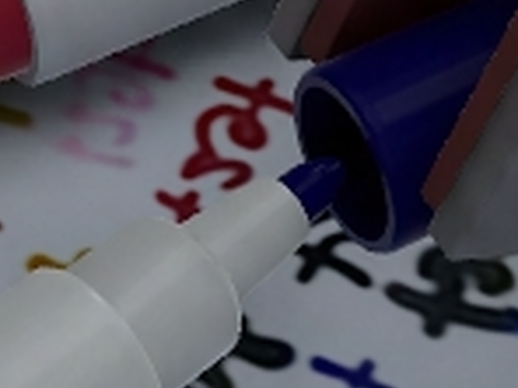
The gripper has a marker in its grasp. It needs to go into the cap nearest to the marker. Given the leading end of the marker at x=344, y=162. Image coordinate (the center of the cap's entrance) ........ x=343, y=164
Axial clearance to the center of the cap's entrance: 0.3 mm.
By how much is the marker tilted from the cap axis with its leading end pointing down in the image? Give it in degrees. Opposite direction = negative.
-12
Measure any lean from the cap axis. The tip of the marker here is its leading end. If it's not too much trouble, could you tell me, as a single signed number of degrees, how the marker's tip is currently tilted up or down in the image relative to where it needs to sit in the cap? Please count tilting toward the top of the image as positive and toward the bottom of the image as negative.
+12°
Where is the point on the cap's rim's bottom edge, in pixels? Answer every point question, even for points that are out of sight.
x=377, y=241
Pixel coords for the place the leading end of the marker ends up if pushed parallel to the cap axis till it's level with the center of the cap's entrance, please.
x=347, y=161
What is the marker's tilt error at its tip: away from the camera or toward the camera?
The tip is off by 6° away from the camera.
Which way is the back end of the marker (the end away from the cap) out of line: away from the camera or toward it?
Toward it
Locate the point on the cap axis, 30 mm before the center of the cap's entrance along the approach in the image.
x=17, y=308
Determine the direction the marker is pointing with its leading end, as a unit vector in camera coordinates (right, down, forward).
[0.72, -0.55, 0.43]
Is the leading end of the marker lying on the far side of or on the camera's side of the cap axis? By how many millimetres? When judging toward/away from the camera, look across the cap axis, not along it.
1.2 mm to the camera's side
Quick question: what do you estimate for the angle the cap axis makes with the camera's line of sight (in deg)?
69
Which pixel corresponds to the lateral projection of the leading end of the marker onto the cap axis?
x=339, y=165
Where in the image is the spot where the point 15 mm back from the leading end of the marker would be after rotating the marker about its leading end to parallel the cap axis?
x=183, y=234
